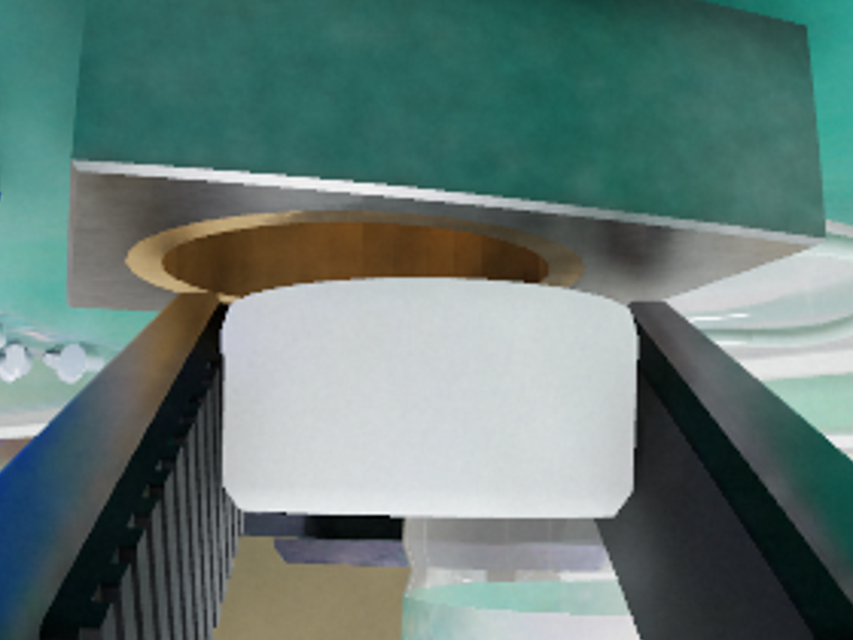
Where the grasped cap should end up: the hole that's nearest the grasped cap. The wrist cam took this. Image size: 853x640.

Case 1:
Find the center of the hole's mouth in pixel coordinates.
[355, 272]

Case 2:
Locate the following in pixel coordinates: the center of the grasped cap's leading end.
[429, 317]

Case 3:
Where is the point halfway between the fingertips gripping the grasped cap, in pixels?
[422, 402]

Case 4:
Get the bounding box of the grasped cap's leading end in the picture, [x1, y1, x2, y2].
[224, 277, 633, 345]

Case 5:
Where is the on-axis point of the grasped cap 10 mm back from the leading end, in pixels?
[428, 432]

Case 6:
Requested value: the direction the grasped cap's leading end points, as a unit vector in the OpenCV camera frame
[0.02, -0.99, 0.11]

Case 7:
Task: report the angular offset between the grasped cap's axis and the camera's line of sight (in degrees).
81

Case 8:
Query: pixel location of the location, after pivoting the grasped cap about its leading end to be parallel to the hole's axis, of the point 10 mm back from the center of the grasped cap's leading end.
[428, 432]

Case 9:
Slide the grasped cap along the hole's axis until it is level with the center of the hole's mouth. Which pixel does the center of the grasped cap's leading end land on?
[430, 253]

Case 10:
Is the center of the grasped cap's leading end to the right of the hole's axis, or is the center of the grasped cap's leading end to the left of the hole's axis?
right

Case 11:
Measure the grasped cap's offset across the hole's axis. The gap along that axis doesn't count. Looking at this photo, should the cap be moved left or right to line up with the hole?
It should be moved left.

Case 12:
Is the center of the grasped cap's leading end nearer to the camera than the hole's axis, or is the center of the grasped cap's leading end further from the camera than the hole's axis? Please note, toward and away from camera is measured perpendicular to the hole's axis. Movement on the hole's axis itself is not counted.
nearer

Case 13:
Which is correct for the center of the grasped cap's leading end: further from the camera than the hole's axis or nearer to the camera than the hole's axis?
nearer

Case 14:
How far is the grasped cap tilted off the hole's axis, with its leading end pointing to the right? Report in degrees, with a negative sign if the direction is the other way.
0
